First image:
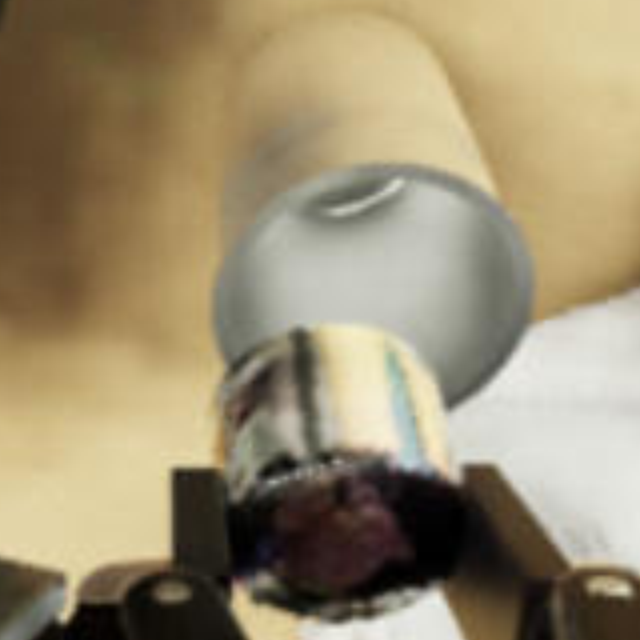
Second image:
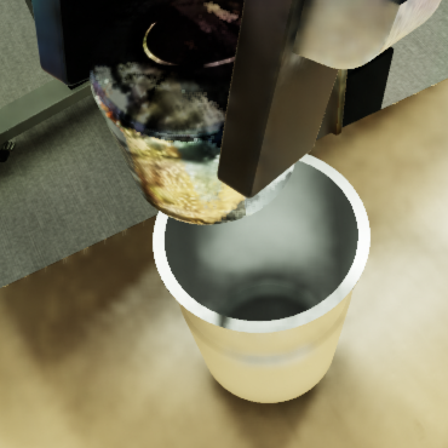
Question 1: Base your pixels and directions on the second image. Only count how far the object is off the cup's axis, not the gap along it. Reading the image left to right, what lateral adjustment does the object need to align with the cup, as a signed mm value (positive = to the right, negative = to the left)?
+8.9 mm
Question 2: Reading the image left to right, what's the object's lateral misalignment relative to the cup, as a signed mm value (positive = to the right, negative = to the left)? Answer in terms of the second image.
-8.9 mm
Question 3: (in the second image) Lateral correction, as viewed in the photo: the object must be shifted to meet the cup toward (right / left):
Right
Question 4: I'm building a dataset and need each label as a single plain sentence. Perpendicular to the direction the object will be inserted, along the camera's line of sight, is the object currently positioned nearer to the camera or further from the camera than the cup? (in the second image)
It is positioned further from the camera.
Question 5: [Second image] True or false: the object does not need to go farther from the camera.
True
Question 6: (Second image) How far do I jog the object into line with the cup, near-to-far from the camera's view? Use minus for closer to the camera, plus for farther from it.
-5.5 mm
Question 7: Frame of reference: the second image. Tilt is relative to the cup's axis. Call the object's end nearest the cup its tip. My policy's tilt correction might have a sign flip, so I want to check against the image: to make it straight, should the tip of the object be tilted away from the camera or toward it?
The tip should be tilted toward the camera.
